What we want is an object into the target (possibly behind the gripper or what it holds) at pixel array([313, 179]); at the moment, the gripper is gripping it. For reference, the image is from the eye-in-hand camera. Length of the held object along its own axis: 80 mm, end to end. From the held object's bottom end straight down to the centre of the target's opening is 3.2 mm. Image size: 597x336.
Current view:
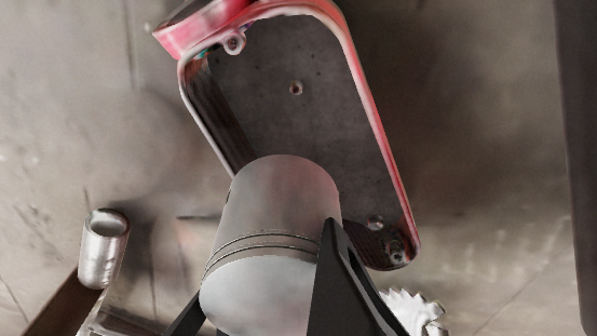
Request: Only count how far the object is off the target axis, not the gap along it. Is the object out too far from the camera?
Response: Yes
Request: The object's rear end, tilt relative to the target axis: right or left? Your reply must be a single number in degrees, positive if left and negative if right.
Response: -3.4
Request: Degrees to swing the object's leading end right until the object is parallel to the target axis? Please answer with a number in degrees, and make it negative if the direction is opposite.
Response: +3.4
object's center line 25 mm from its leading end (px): (281, 230)
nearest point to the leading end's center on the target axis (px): (313, 182)
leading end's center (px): (283, 201)
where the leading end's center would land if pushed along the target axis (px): (283, 198)
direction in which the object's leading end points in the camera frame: [0.04, -0.61, 0.79]
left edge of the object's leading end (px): (228, 197)
